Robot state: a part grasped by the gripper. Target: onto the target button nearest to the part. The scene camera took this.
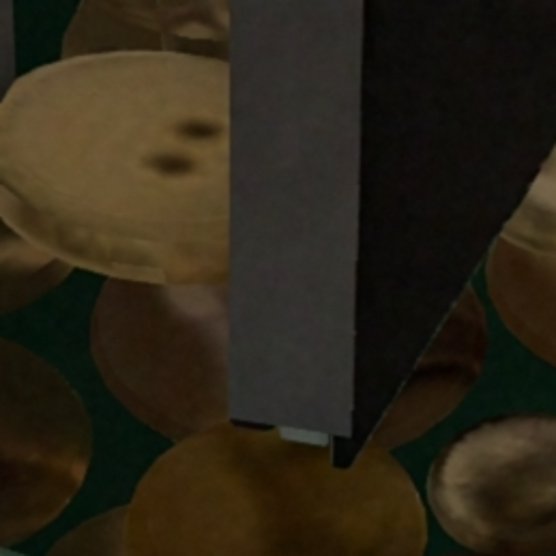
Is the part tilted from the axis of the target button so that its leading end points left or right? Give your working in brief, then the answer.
Leading end at (172, 197)
10 mm back along its center line: (159, 45)
If it were straight, that would be at (153, 56)
The difference has a component of 6.5 px right
At about 19.67 px/mm, that's 6.5 / 19.67 = 0.3 mm
Its upper end leans asin(0.3 / 10) = 2° that way, so its leading end points left
Answer: Left

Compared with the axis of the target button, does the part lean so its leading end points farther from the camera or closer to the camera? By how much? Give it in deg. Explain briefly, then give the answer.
If it were straight, the part would be seen about 49° from end-on
It's seen about 54° from end-on
Its upper end leans 54 - 49 = 5° farther from the camera, so its leading end points closer to the camera
Answer: Closer, 5 degrees

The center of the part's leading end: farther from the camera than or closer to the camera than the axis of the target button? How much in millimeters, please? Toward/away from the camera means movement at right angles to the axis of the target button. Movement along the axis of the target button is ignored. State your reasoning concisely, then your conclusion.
Leading end at (172, 197), target button at (291, 316)
Gap along the axis ≈ 9.9 mm
Pushed straight on, it lands at (188, 324)
Its miss has a component of 4.5 px closer to the camera
Scale that way ≈ 11.58 px/mm
Offset = 4.5 / 11.58 = 0.4 mm
Answer: Closer, 0.4 mm

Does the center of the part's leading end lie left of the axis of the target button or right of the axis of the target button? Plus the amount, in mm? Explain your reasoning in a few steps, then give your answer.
Leading end at (172, 197), target button at (291, 316)
Gap along the axis ≈ 9.9 mm
Pushed straight on, it lands at (188, 324)
Its miss has a component of 102.9 px left
Scale that way ≈ 17.63 px/mm
Offset = 102.9 / 17.63 = 5.8 mm
Answer: Left, 5.8 mm
